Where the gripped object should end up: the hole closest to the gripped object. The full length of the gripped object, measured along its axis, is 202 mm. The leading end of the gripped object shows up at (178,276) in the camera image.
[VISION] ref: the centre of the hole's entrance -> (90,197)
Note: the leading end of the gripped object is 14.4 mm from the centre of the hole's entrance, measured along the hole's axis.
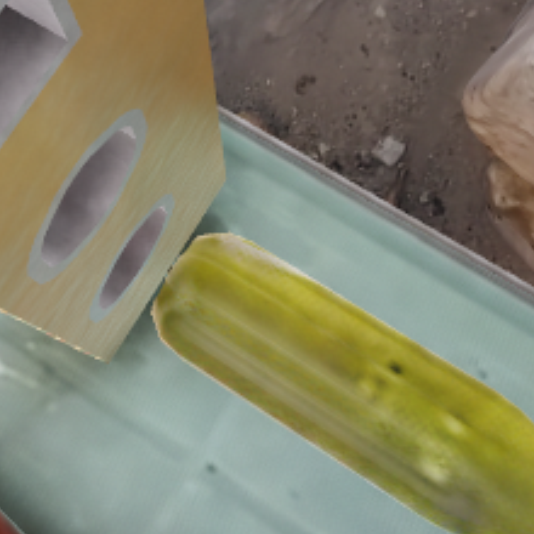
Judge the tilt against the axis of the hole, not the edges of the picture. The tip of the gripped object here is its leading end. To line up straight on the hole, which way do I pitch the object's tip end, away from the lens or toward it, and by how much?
Toward the lens, 3°
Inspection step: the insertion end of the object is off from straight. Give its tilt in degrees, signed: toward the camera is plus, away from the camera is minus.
-3°
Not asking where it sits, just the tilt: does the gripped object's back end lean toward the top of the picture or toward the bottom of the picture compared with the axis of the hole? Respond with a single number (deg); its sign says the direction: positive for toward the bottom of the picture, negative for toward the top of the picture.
0
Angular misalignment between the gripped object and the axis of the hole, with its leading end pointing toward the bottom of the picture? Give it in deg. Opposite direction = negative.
0
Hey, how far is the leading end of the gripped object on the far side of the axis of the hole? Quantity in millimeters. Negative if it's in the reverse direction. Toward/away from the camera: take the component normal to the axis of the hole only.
+9
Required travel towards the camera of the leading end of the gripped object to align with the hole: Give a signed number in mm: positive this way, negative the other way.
+9
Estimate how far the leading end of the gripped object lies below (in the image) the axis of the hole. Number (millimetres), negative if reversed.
+3
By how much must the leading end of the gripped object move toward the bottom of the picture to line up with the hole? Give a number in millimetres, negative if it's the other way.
-3
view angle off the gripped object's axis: 78 degrees
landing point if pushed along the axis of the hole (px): (94,224)
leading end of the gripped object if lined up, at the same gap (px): (180,252)
